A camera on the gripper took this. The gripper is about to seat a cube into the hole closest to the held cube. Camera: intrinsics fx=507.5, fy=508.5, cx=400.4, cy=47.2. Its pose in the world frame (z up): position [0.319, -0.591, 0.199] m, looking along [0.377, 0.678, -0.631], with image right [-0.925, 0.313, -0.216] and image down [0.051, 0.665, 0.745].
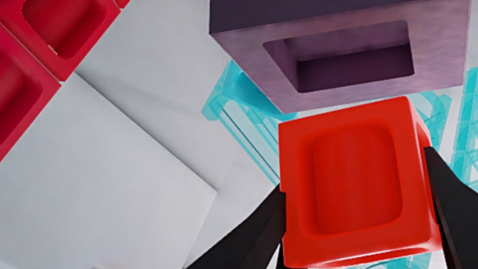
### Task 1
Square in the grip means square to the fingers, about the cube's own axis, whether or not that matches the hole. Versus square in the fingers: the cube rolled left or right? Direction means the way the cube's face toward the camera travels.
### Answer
Left

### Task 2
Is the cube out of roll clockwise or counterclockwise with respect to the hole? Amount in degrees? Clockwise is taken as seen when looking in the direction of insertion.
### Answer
Counterclockwise, 7°

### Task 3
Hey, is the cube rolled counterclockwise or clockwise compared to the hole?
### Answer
Counterclockwise

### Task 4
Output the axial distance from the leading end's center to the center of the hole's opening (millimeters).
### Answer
24.7 mm

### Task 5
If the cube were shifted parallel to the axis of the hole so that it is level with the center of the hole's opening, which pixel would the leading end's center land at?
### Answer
[352, 62]

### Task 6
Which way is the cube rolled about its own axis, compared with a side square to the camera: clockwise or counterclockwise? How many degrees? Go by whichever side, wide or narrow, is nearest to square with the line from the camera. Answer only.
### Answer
Counterclockwise, 14°

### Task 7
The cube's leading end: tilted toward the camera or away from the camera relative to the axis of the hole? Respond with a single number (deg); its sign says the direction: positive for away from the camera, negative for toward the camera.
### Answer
0

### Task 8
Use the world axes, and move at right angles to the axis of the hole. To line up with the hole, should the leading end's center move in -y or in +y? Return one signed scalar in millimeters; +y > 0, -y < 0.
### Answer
-2.8

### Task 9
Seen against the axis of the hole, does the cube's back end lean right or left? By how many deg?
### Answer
Right, 1°

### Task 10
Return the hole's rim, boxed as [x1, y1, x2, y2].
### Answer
[260, 18, 415, 94]

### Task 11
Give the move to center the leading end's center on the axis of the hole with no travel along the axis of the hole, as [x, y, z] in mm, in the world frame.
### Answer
[1.0, -2.8, 1.3]

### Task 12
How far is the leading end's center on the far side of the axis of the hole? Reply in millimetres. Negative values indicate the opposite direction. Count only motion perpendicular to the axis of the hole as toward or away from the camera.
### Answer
2.4

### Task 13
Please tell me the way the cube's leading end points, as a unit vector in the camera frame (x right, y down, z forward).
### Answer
[-0.15, -0.89, 0.43]

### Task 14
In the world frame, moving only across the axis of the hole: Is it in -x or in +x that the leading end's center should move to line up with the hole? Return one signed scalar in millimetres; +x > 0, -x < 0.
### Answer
1.0

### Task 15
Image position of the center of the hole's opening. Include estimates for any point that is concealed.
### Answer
[346, 60]

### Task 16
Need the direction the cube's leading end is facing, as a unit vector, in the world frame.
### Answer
[0.26, -0.35, -0.90]

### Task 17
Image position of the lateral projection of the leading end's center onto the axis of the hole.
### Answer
[352, 123]

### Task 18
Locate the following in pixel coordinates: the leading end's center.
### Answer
[359, 125]

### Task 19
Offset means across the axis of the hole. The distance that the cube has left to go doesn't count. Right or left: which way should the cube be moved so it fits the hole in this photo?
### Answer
left

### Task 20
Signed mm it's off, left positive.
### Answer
-2.2 mm

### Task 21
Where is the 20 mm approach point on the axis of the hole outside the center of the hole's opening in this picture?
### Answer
[351, 111]
